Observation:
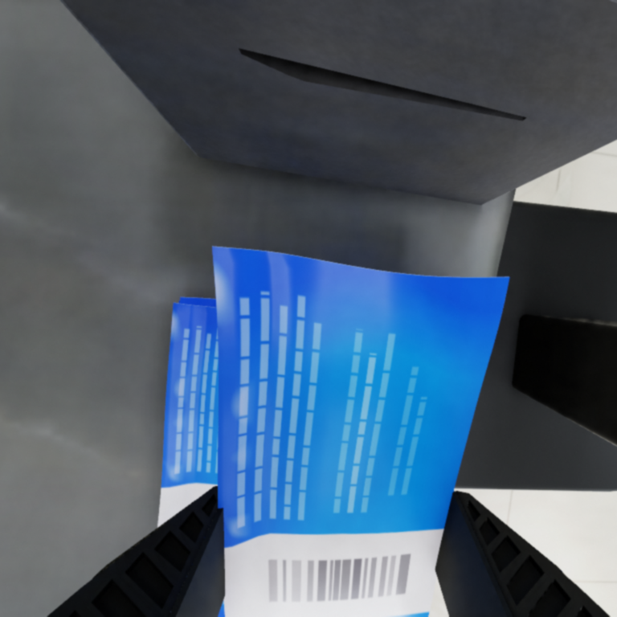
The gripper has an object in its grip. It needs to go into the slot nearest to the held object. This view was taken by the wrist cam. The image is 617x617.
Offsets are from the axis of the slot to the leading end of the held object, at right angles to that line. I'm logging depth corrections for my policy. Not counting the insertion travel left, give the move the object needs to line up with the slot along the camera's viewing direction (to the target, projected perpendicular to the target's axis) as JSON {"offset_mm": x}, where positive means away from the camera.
{"offset_mm": 5}
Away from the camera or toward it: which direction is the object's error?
Toward the camera.
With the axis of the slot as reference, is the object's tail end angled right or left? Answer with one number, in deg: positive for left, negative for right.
0
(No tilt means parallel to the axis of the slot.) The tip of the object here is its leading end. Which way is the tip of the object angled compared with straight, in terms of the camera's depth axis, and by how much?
Toward the camera, 11°
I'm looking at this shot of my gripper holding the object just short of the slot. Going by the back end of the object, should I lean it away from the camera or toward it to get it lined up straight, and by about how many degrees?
Toward the camera, 11°
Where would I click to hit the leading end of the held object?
(373, 259)
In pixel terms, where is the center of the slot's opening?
(393, 93)
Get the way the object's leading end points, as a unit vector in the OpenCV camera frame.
[0.10, -0.96, -0.25]
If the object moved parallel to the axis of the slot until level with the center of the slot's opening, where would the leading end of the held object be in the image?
(393, 73)
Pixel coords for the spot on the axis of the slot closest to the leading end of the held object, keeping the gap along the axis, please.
(375, 262)
